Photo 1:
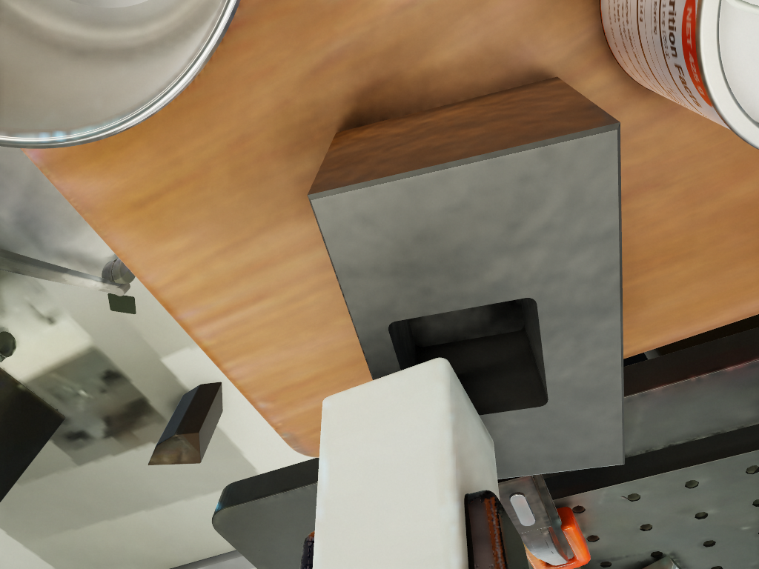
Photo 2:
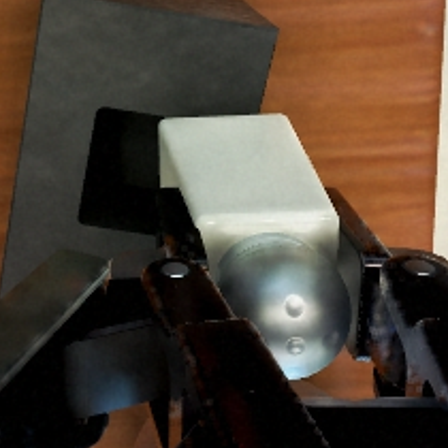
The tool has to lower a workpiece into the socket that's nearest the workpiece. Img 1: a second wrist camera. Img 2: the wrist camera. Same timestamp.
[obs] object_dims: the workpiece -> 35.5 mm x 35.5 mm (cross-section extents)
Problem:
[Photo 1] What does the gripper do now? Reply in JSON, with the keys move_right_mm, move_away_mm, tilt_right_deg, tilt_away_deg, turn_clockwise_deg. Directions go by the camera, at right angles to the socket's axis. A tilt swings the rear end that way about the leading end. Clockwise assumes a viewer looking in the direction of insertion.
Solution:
{"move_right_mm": 17.5, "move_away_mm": -10.0, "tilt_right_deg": -1, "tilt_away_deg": -1, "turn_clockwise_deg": 12}
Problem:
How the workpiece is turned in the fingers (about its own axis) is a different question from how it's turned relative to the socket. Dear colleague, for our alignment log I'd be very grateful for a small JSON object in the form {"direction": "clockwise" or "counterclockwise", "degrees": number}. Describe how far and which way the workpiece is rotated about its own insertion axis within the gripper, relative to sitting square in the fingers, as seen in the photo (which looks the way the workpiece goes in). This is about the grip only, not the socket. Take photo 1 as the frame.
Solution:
{"direction": "counterclockwise", "degrees": 2}
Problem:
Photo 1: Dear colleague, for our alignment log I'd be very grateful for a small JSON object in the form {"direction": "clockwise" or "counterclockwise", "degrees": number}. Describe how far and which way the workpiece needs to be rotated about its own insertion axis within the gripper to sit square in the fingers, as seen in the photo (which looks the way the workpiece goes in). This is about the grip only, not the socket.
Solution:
{"direction": "clockwise", "degrees": 2}
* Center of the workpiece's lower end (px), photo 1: (409, 420)
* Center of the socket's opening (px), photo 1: (471, 366)
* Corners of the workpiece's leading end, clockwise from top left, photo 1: (319, 397), (445, 352), (495, 441), (380, 475)
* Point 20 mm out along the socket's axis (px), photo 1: (479, 422)
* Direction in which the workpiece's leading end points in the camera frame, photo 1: [0.03, -0.54, 0.84]
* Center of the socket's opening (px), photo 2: (149, 176)
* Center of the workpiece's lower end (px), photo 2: (222, 174)
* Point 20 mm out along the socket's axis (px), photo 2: (155, 205)
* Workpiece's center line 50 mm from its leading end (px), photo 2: (260, 263)
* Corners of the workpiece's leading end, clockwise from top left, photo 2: (157, 117), (287, 112), (285, 230), (161, 234)
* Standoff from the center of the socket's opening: 0.009 m
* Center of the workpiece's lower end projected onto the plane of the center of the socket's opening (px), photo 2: (217, 162)
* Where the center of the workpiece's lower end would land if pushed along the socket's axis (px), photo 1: (409, 395)
